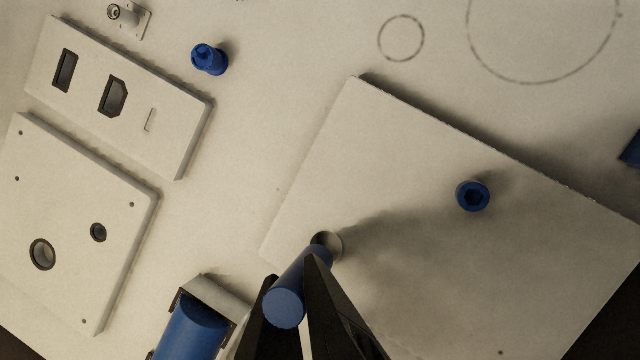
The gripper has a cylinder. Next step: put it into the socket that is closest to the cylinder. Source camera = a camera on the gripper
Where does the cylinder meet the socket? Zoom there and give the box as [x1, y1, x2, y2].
[270, 210, 400, 340]
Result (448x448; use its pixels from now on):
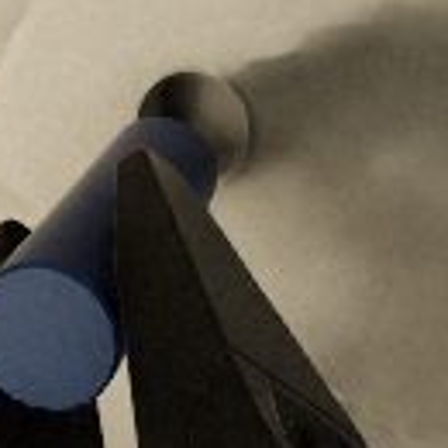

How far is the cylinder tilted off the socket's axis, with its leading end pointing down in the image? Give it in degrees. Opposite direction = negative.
-0.6
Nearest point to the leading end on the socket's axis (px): (174, 152)

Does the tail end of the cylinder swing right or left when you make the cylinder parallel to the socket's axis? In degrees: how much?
Right, 0.5°
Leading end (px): (162, 170)
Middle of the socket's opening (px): (192, 127)
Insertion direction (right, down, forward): [0.23, -0.12, 0.97]
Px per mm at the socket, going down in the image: 6.5
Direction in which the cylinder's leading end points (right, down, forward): [0.24, -0.13, 0.96]
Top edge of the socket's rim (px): (192, 71)

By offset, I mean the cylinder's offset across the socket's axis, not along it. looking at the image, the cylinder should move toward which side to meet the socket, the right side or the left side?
the right side

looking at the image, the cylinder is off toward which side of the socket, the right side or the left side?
the left side
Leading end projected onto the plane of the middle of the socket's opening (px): (180, 144)
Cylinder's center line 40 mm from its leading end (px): (71, 298)
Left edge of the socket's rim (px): (137, 123)

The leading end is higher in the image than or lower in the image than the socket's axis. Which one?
Lower
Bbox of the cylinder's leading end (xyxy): [107, 115, 218, 225]
